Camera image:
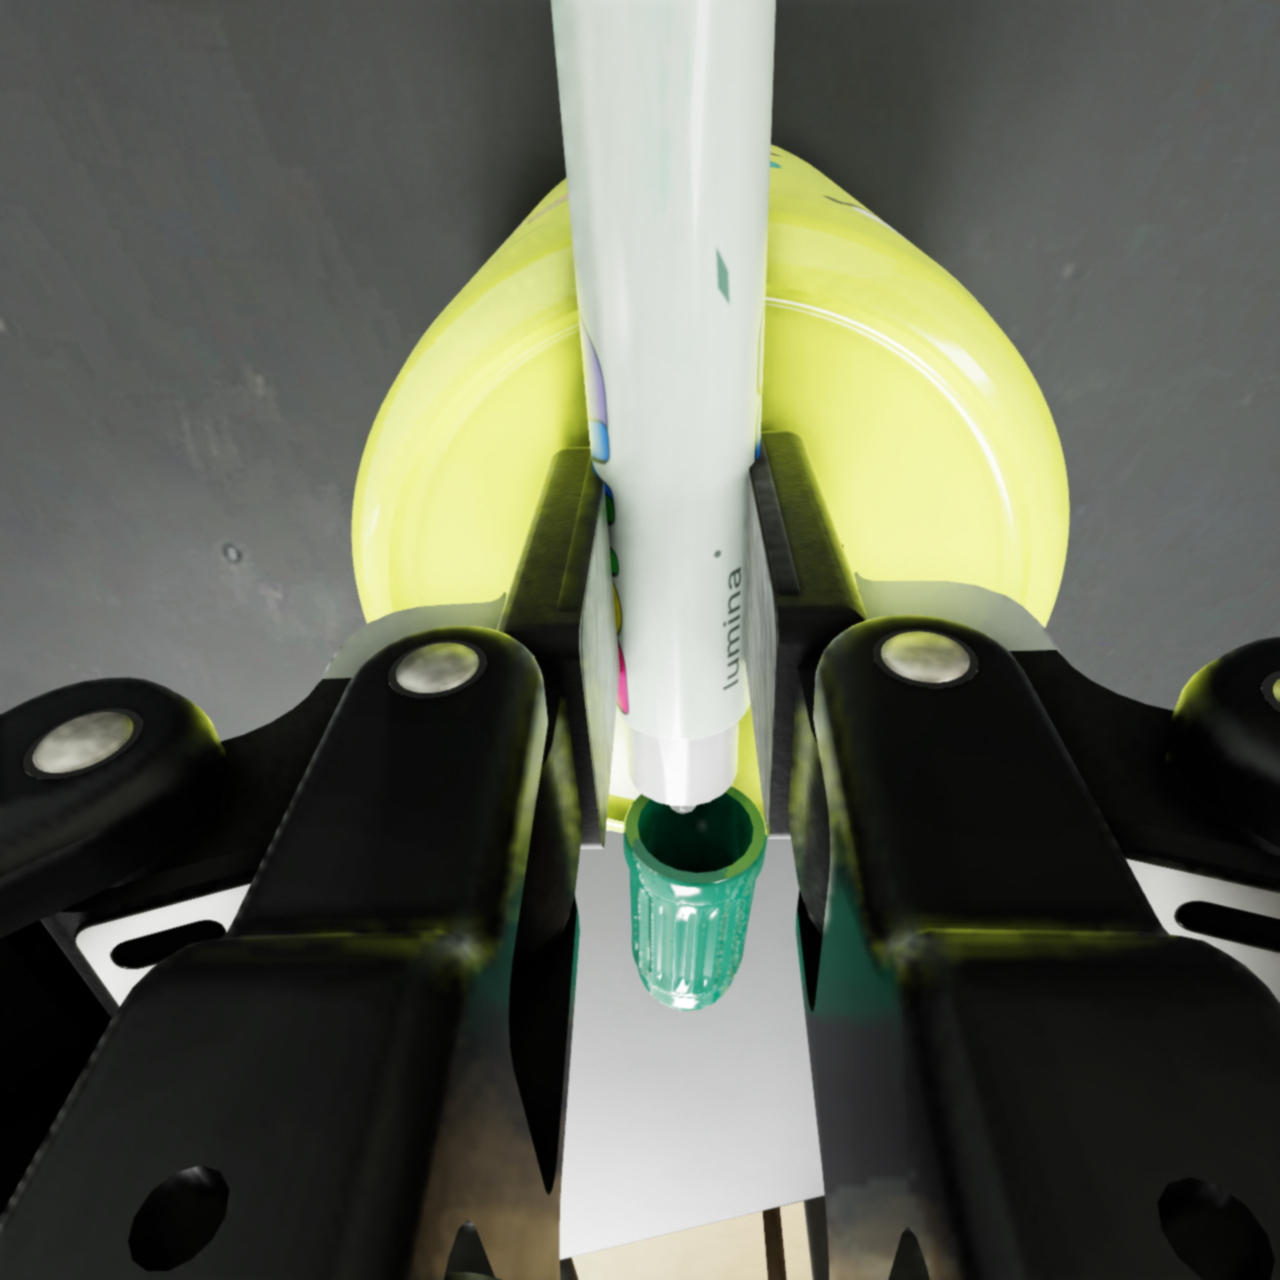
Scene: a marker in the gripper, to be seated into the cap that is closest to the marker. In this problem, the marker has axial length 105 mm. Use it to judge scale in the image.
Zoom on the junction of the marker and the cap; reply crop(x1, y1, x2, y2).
crop(450, 450, 910, 910)
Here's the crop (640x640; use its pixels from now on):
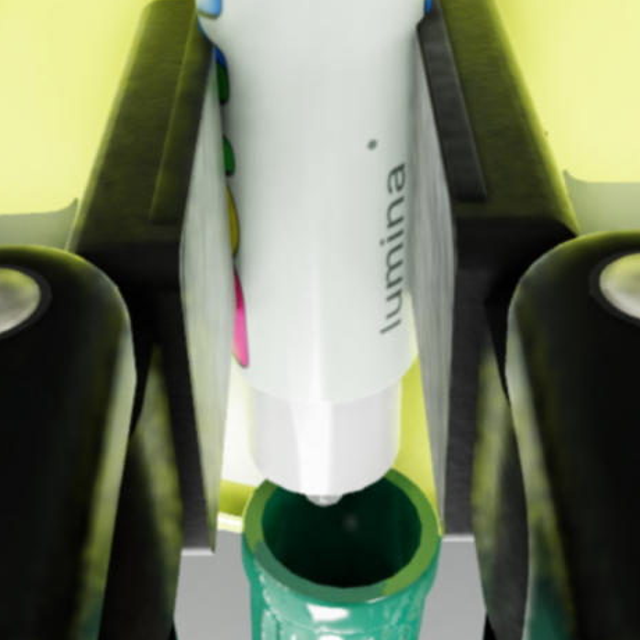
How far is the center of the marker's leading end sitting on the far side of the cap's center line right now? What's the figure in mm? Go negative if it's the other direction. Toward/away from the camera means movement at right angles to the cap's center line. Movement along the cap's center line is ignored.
+1.5
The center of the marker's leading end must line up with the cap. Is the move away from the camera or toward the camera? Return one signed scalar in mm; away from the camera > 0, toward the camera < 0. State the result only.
-1.5
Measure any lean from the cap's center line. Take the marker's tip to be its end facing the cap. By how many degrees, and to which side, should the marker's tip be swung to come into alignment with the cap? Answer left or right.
3 degrees, left
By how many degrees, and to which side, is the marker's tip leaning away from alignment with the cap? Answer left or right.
3 degrees, right
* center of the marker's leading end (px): (324, 499)
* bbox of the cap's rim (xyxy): [261, 466, 421, 586]
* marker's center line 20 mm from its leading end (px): (319, 331)
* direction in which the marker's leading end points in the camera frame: [0.05, 0.82, 0.57]
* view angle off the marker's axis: 43 degrees
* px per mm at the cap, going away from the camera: 8.1
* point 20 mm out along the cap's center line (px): (352, 358)
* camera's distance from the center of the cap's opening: 11.0 cm
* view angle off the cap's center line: 42 degrees
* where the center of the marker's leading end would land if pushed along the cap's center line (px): (324, 510)
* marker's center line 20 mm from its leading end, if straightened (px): (333, 331)
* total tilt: 3 degrees
